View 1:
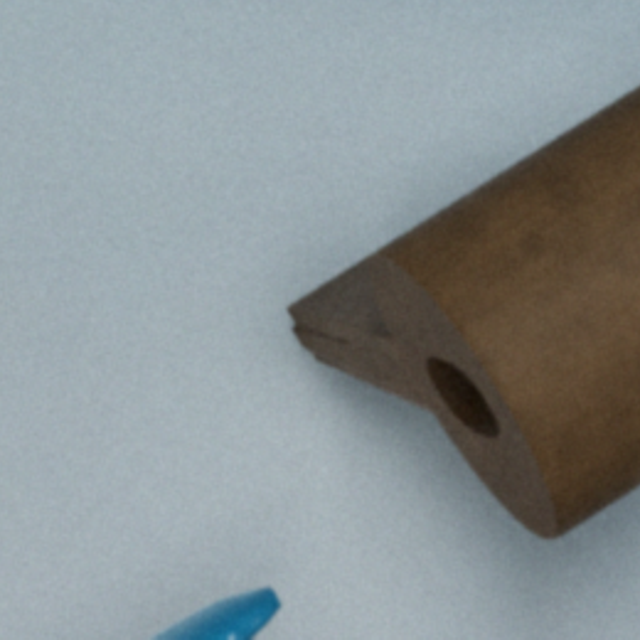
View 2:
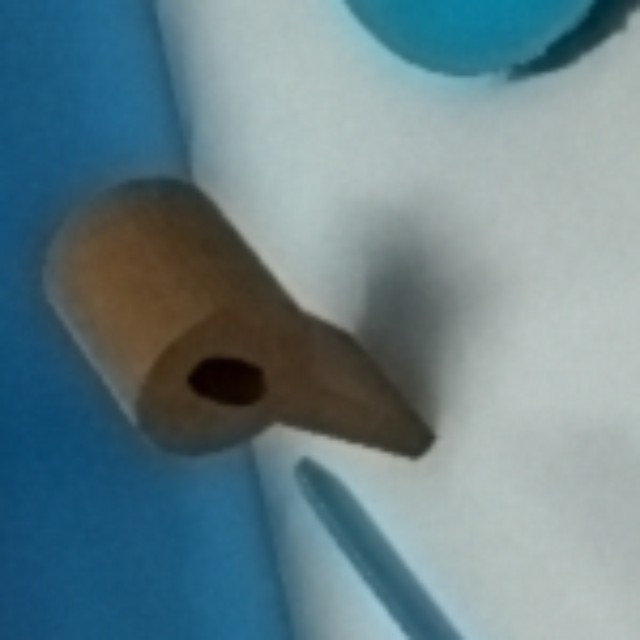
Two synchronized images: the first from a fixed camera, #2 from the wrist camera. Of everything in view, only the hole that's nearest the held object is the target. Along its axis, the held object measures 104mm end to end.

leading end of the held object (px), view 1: (275, 596)
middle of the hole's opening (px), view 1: (462, 397)
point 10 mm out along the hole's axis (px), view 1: (375, 452)
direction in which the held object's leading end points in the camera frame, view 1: [0.86, -0.48, 0.16]
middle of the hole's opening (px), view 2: (230, 382)
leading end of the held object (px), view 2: (304, 461)
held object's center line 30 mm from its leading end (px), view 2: (418, 613)
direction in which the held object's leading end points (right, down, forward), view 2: [-0.60, -0.72, 0.35]
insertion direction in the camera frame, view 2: [-0.59, -0.69, 0.42]
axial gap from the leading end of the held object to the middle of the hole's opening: 26.4 mm
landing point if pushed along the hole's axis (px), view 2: (218, 348)
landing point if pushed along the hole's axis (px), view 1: (508, 448)

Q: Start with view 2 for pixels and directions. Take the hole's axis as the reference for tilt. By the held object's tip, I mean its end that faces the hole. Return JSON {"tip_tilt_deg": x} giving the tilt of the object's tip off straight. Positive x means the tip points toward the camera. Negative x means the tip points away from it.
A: {"tip_tilt_deg": 5}

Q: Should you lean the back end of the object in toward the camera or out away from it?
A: toward

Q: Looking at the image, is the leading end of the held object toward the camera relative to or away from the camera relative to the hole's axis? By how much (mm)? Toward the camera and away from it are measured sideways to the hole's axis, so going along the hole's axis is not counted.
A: toward, 8.2 mm

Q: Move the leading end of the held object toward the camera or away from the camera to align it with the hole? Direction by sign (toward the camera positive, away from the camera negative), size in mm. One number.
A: -8.2

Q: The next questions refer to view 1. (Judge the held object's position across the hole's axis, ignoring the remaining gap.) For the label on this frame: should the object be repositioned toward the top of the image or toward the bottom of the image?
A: Top

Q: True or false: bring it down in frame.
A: False
